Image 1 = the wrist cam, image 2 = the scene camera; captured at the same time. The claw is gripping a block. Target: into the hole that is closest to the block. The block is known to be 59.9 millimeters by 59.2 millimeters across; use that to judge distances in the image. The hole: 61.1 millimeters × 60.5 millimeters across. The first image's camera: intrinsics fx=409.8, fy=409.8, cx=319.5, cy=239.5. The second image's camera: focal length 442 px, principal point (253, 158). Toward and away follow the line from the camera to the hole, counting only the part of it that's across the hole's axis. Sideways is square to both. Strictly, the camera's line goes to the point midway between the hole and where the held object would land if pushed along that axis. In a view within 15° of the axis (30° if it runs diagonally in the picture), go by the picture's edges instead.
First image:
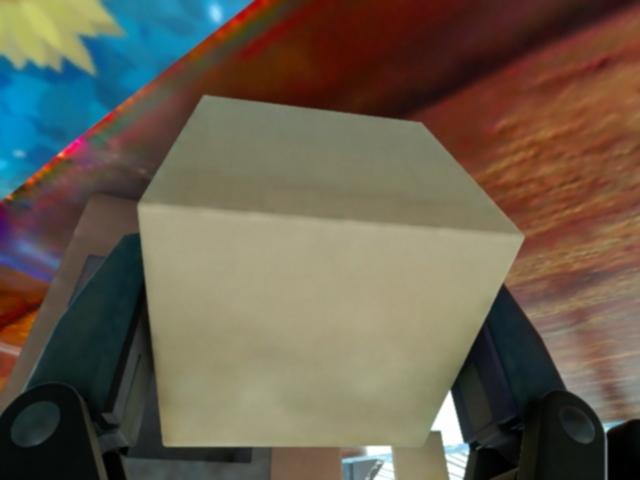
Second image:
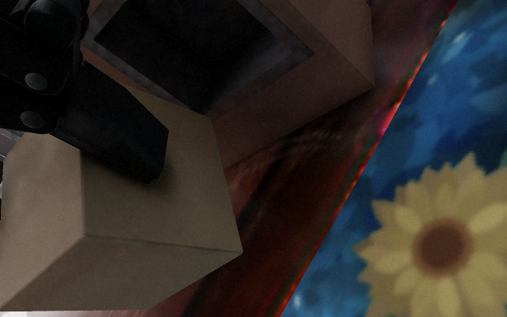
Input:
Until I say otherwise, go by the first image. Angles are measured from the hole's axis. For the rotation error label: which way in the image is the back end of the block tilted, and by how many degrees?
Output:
Left, 15°
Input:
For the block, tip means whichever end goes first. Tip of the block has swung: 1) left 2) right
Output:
2
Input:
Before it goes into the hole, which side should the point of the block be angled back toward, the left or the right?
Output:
It should be angled back toward the left.
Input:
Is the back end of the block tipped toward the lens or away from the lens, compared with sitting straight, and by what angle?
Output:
Away from the lens, 16°
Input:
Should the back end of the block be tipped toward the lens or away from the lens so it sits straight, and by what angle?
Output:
Toward the lens, 16°
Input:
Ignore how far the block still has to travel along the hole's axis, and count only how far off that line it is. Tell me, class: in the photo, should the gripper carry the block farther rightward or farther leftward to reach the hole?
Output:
It should carry it farther leftward.
